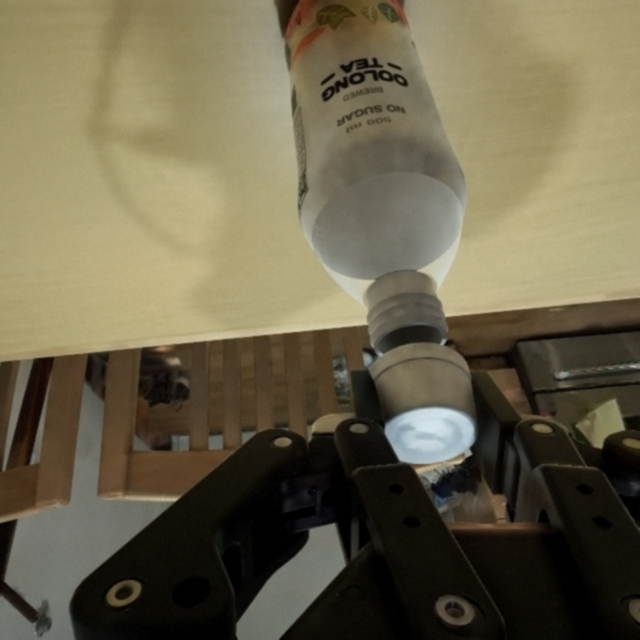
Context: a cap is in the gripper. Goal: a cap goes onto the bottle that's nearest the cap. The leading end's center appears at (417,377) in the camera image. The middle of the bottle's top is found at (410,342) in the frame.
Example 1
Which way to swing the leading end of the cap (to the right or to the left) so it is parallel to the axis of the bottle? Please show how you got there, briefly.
Leading end at (417,377)
20 mm back along its center line: (426,428)
If it were straight, that would be at (429,436)
The difference has a component of 1.9 px to the left
At about 3.38 px/mm, that's 1.9 / 3.38 = 0.6 mm
Its tail end leans asin(0.6 / 20) = 2° that way, so its leading end points to the right
Answer: left

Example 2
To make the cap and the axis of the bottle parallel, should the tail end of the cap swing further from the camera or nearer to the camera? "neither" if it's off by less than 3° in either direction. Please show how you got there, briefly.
If it were straight, the cap would be seen about 64° from end-on
It's seen about 49° from end-on
Its tail end leans 64 - 49 = 15° nearer to the camera, so its leading end points further from the camera
Answer: further

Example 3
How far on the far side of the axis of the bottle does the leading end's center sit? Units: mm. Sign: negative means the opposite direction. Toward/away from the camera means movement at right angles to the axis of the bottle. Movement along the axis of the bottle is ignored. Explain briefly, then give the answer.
Leading end at (417,377), bottle at (410,342)
Gap along the axis ≈ 12.9 mm
Pushed straight on, it lands at (410,344)
Its miss has a component of 1.3 px further from the camera
Scale that way ≈ 1.46 px/mm
Offset = 1.3 / 1.46 = 0.9 mm
Answer: +0.9

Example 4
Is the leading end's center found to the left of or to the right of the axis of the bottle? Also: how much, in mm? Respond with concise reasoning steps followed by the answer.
Leading end at (417,377), bottle at (410,342)
Gap along the axis ≈ 12.9 mm
Pushed straight on, it lands at (410,344)
Its miss has a component of 0.4 px to the left
Scale that way ≈ 2.98 px/mm
Offset = 0.4 / 2.98 = 0.1 mm
Answer: left, 0.1 mm
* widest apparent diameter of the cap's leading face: 102 px
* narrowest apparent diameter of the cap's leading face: 67 px
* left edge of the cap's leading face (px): (368,386)
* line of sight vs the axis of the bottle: 60°
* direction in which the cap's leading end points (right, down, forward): [0.01, -0.66, 0.75]
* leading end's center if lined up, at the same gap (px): (417,376)
